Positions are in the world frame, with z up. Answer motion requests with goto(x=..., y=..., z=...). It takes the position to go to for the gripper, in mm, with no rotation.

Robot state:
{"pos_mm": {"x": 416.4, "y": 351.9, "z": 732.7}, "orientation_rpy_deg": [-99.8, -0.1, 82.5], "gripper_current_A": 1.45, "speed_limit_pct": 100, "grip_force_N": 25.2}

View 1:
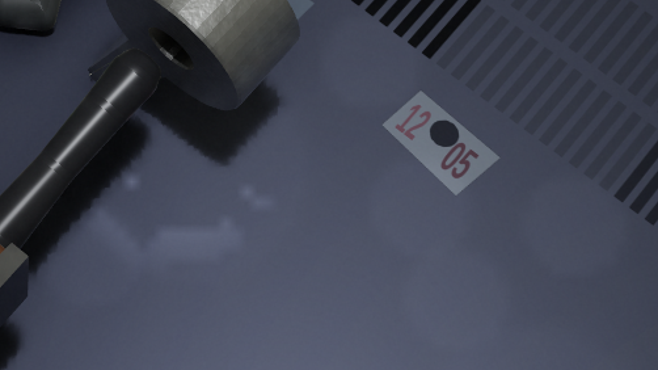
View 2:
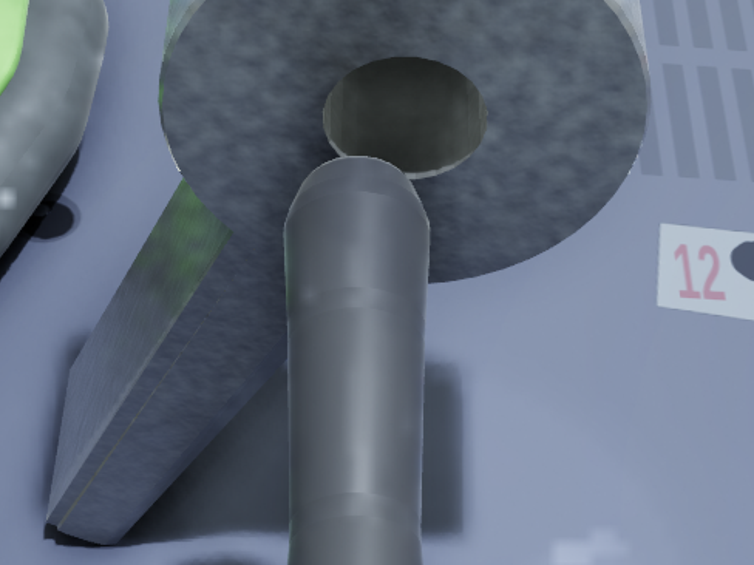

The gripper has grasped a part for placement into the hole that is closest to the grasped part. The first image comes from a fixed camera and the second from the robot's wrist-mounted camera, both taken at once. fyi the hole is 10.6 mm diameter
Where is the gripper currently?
{"x": 416.4, "y": 351.9, "z": 732.7}
